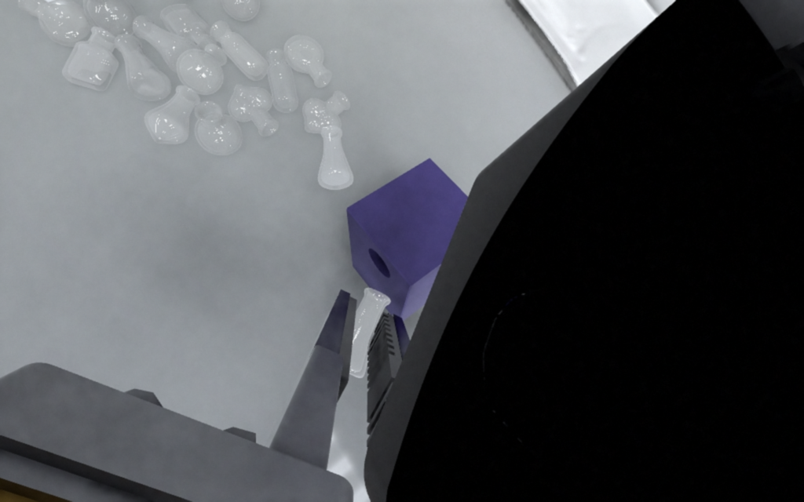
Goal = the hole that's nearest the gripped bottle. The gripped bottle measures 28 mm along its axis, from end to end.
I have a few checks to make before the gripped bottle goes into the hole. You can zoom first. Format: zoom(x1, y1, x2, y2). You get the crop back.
zoom(310, 210, 450, 350)
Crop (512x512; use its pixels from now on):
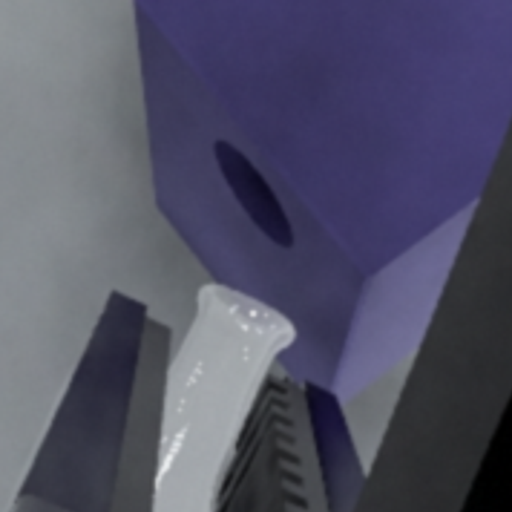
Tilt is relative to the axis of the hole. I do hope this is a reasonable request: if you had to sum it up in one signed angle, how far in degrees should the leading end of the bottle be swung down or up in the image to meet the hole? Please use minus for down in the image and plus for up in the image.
-27°
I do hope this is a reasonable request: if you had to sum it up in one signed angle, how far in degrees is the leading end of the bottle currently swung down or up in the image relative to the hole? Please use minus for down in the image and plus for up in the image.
+27°
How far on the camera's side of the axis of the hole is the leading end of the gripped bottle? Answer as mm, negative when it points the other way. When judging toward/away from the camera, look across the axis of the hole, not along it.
-8.3
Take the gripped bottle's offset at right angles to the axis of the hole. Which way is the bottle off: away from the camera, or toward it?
away
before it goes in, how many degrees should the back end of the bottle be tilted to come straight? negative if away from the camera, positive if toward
-5°
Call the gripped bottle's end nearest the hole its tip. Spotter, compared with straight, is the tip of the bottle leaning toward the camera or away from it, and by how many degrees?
Away from the camera, 5°
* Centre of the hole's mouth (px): (253, 194)
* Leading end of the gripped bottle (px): (250, 307)
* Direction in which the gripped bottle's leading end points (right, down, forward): [0.42, -0.83, 0.37]
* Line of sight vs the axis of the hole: 75 degrees
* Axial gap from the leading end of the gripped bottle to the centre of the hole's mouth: 4.6 mm
